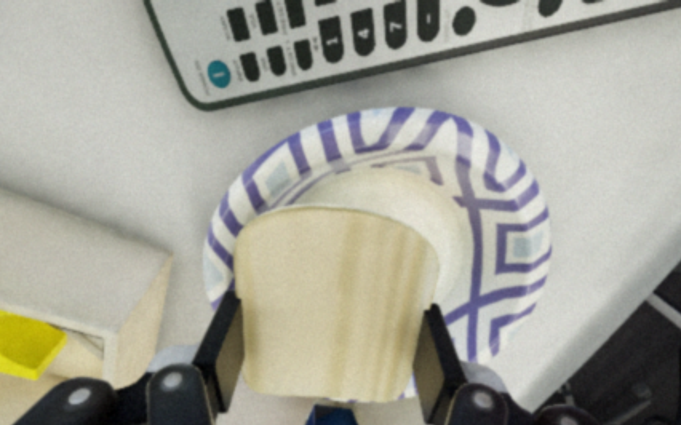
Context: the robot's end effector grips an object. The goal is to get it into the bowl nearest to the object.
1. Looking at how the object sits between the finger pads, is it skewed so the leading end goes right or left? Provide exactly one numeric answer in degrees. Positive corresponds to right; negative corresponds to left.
0
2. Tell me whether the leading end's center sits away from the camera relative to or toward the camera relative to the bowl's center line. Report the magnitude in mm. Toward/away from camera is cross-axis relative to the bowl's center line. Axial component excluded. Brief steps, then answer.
Leading end at x=332, y=306, bowl at x=375, y=305
Gap along the axis ≈ 23.4 mm
Pushed straight in, it lands at x=331, y=271
Its miss has a component of 40.2 px toward the camera
Scale that way ≈ 1.88 px/mm
Offset = 40.2 / 1.88 = 21.4 mm
Answer: 21.4 mm toward
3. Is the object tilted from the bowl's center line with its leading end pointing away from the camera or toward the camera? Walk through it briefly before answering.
If it were straight, the object would be seen about 38° from end-on
It's seen about 23° from end-on
Its tail end leans 38 - 23 = 15° toward the camera, so its leading end points away from the camera
Answer: Away
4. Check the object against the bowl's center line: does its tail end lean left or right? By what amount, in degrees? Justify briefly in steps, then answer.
Leading end at x=332, y=306
10 mm back along its center line: x=332, y=318
If it were straight, that would be at x=333, y=324
The difference has a component of 0.5 px right
At about 2.97 px/mm, that's 0.5 / 2.97 = 0.2 mm
Its tail end leans asin(0.2 / 10) = 1° that way, so its leading end points left
Answer: 1 degree right
